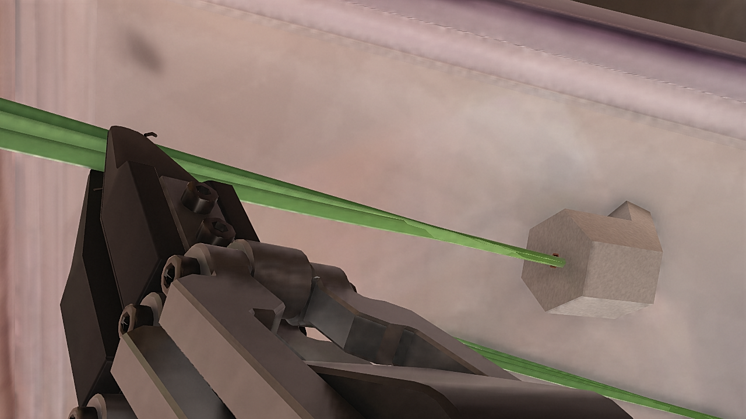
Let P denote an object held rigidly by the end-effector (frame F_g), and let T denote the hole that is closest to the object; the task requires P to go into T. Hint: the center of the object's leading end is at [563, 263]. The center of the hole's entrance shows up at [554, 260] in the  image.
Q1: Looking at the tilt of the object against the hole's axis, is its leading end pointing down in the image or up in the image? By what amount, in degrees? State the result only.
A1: Down, 4°

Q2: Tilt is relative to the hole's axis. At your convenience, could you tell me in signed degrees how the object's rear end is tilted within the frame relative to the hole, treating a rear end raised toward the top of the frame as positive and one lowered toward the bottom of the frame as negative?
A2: +4°

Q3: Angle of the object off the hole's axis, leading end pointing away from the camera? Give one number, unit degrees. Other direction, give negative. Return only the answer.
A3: +10

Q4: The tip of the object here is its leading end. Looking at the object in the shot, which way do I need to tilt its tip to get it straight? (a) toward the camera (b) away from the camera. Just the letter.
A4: a

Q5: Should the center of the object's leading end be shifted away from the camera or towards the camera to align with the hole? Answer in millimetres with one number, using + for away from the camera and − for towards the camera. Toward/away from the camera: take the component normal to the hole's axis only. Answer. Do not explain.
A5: +7

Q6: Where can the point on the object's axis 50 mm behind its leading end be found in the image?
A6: [467, 239]

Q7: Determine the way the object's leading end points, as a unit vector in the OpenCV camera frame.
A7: [0.77, 0.20, 0.61]

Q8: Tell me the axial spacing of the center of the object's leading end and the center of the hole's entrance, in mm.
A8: 2 mm

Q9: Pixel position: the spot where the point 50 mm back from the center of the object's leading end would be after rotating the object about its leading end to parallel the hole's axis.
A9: [447, 247]

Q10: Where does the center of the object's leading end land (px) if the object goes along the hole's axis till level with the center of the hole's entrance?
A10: [566, 263]
